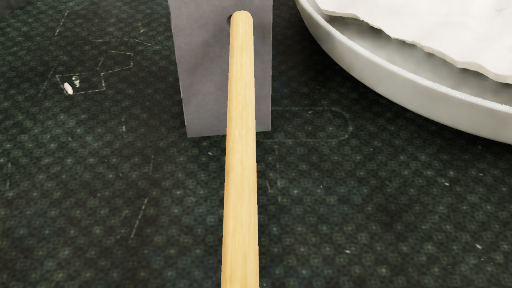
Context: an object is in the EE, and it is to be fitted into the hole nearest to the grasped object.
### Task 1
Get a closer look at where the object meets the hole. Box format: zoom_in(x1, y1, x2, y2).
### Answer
zoom_in(170, 0, 300, 130)
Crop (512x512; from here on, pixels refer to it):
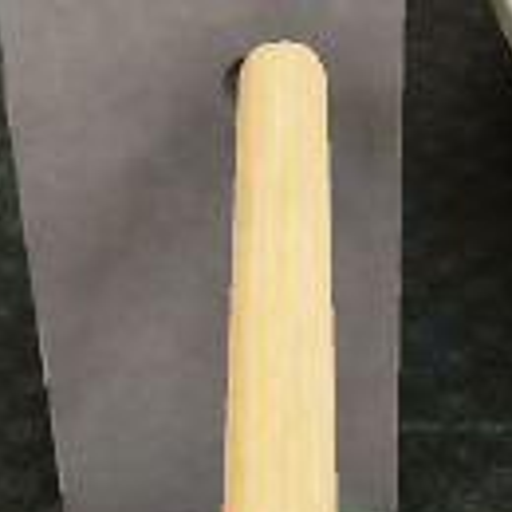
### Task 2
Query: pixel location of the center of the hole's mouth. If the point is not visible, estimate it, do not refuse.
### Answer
(268, 92)
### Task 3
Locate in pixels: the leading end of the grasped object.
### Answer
(282, 70)
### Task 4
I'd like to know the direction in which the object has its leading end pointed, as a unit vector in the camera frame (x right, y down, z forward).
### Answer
[-0.01, -0.77, 0.64]
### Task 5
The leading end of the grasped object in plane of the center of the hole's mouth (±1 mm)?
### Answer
No
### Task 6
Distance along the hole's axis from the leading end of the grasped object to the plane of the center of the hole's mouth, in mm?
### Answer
5 mm
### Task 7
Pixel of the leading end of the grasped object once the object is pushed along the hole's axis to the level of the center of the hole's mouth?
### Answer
(276, 32)
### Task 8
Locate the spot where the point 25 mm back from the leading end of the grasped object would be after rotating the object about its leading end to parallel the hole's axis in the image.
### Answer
(325, 316)
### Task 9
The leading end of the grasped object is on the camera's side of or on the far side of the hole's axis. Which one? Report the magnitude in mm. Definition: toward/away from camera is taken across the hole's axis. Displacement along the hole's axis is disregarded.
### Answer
Camera's side, 4 mm
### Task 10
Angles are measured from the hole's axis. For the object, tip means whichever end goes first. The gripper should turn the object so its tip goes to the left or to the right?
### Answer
So the tip goes to the left.
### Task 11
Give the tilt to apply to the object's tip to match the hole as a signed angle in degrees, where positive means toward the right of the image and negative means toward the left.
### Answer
-6°
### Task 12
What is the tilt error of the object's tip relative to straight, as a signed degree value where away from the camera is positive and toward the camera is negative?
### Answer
-5°
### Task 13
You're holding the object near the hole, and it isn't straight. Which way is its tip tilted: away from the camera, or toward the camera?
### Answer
toward
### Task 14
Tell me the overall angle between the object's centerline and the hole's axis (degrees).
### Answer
8 degrees
